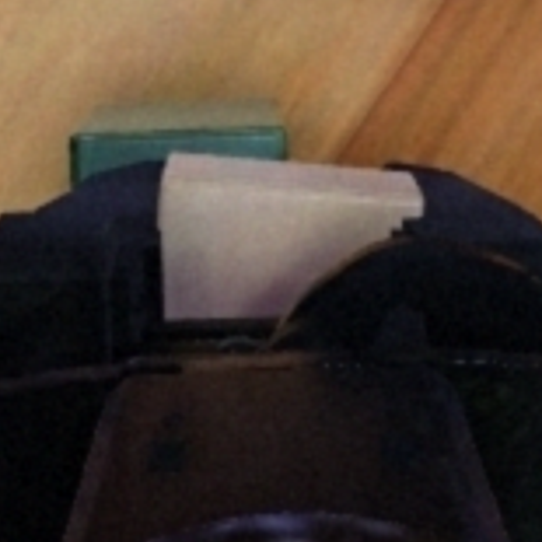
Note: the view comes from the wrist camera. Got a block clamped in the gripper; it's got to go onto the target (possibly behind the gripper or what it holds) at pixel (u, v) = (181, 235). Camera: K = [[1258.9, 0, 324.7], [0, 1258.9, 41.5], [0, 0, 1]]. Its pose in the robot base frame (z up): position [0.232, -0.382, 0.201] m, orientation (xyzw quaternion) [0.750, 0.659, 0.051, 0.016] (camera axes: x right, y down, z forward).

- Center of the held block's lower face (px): x=279, y=277
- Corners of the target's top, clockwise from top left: x=66, y=134, x=287, y=126, x=293, y=334, x=76, y=344
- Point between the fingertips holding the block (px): x=277, y=247
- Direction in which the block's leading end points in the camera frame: [-0.05, -0.08, 1.00]
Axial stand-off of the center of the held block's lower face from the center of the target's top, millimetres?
Hard to tell when looking along the axis: about 14 to 33 mm. A side view would settle it.
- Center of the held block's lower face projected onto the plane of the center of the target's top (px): x=276, y=238
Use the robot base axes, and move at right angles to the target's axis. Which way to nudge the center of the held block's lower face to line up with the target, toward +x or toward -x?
-x
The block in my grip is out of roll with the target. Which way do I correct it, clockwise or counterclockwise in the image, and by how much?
Counterclockwise, by 8°.
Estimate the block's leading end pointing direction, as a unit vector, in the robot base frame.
[0.01, 0.01, -1.00]
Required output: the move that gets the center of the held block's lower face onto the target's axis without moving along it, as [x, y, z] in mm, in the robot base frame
[-2.2, -12.9, 0.0]
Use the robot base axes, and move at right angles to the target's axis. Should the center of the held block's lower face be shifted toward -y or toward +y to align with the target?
-y
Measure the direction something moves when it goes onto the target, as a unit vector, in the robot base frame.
[0.00, 0.00, -1.00]
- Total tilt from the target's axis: 1°
